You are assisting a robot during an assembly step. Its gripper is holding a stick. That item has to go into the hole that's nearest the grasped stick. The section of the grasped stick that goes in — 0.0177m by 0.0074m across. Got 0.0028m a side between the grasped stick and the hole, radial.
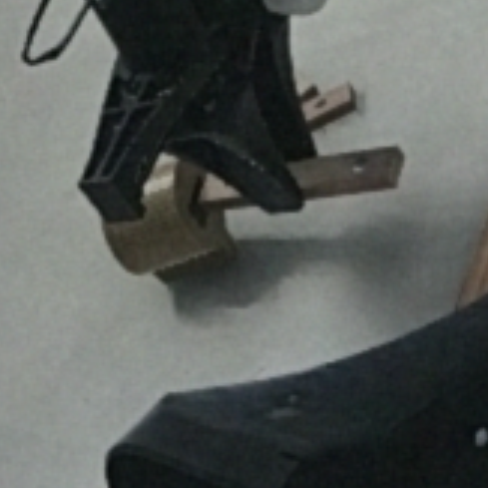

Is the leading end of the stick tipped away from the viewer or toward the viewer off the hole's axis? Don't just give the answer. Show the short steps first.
If it were straight, the stick would be seen about 59° from end-on
It's seen about 48° from end-on
Its back end leans 59 - 48 = 11° toward the viewer, so its leading end points away from the viewer
Answer: away
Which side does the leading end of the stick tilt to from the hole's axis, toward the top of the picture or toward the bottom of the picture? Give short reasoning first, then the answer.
Leading end at (207, 192)
50 mm back along its center line: (287, 181)
If it were straight, that would be at (293, 160)
The difference has a component of 17.5 px toward the bottom of the picture
At about 2.42 px/mm, that's 17.5 / 2.42 = 7.2 mm
Its back end leans asin(7.2 / 50) = 8° that way, so its leading end points toward the top of the picture
Answer: up
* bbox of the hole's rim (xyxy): [187, 174, 212, 231]
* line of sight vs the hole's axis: 59 degrees
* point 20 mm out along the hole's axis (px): (233, 190)
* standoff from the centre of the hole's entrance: 5.0 mm
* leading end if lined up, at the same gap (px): (208, 199)
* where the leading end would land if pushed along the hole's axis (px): (198, 195)
